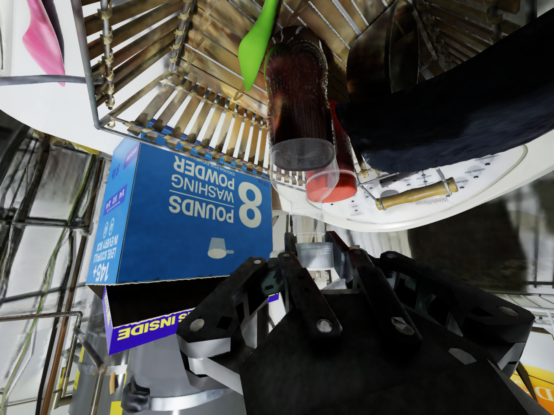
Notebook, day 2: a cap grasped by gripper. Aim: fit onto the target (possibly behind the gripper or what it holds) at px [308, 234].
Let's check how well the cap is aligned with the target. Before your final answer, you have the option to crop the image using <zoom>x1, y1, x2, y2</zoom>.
<zoom>270, 210, 370, 310</zoom>
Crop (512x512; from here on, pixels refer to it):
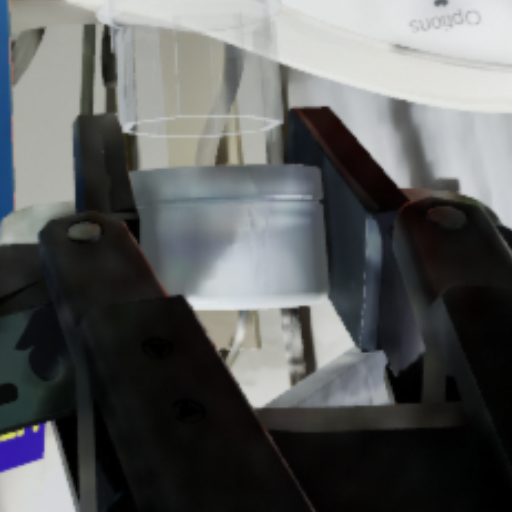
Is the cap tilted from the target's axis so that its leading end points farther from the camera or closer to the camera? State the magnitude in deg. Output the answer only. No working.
1° closer
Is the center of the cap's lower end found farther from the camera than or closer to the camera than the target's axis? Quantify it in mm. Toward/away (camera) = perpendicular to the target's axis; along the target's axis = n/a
Hard to tell from this view: probably between 6 mm closer and 6 mm farther. A closer look or another angle would help.
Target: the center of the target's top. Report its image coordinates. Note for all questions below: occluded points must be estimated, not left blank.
(198, 127)
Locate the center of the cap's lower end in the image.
(216, 172)
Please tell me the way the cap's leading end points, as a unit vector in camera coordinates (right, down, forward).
[-0.02, -0.97, 0.26]
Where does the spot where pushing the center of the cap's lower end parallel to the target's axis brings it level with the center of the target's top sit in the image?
(213, 123)
